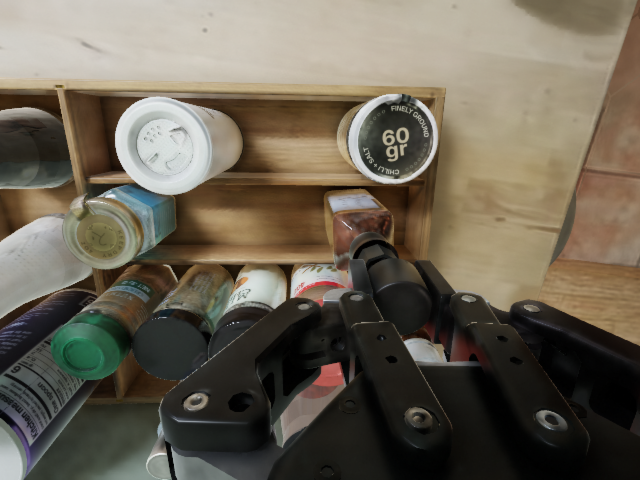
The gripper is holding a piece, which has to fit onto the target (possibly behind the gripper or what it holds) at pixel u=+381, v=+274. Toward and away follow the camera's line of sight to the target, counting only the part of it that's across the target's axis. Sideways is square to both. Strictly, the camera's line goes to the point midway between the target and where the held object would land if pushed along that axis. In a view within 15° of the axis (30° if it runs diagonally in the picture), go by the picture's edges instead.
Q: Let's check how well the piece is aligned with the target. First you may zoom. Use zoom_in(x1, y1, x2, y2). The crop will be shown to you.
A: zoom_in(320, 230, 440, 350)
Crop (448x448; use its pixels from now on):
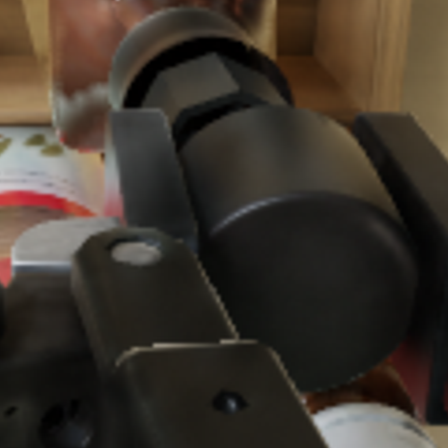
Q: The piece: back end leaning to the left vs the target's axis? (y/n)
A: Yes
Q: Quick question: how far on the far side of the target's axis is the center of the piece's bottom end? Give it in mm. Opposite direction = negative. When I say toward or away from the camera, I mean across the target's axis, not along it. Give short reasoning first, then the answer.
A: Leading end at [266, 199], target at [230, 166]
Gap along the axis ≈ 15.5 mm
Pushed straight on, it lands at [237, 150]
Its miss has a component of 10.3 px nearer to the camera
Scale that way ≈ 6.84 px/mm
Offset = 10.3 / 6.84 = 1.5 mm
So: -1.5
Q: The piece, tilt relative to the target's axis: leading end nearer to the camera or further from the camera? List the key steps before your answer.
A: If it were straight, the piece would be seen about 28° from end-on
It's seen about 34° from end-on
Its back end leans 34 - 28 = 6° further from the camera, so its leading end points nearer to the camera
So: Nearer
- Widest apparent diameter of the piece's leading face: 216 px
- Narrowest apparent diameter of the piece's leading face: 179 px
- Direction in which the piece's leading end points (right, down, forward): [0.00, -0.43, 0.90]
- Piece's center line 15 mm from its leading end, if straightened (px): [300, 255]
